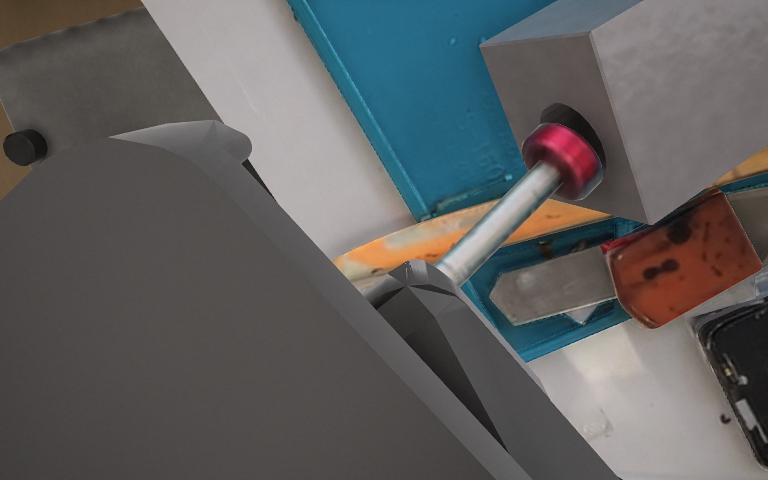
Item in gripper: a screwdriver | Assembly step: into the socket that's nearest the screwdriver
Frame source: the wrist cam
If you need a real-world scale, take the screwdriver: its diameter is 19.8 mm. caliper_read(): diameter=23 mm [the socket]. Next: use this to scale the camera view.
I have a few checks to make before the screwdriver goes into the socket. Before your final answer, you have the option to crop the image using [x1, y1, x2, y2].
[370, 0, 760, 390]
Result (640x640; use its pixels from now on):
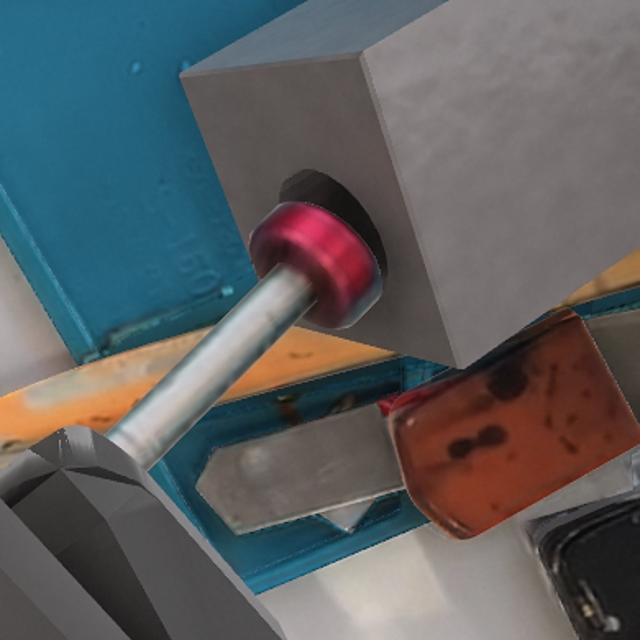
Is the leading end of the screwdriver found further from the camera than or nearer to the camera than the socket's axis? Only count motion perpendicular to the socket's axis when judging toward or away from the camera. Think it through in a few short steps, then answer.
Leading end at (329, 250), socket at (330, 238)
Gap along the axis ≈ 3.6 mm
Pushed straight in, it lands at (347, 238)
Its miss has a component of 14.0 px nearer to the camera
Scale that way ≈ 3.65 px/mm
Offset = 14.0 / 3.65 = 3.8 mm
Answer: nearer
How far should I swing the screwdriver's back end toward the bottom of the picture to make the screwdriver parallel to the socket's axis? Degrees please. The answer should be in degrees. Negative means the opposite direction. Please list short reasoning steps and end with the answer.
Leading end at (329, 250)
30 mm back along its center line: (190, 389)
If it were straight, that would be at (165, 355)
The difference has a component of 42.3 px toward the bottom of the picture
At about 7.14 px/mm, that's 42.3 / 7.14 = 5.9 mm
Its back end leans asin(5.9 / 30) = 11° that way, so its leading end points toward the top of the picture
Answer: -11
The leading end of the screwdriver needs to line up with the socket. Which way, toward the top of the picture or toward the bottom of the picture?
up
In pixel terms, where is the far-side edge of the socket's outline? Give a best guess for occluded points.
(298, 259)
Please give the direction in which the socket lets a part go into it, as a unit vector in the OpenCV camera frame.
[0.83, -0.52, 0.21]
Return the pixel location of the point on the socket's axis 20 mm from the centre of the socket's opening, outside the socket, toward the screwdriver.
(226, 304)
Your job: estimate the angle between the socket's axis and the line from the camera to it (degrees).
59°
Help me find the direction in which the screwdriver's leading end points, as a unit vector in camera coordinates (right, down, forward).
[0.71, -0.68, 0.19]
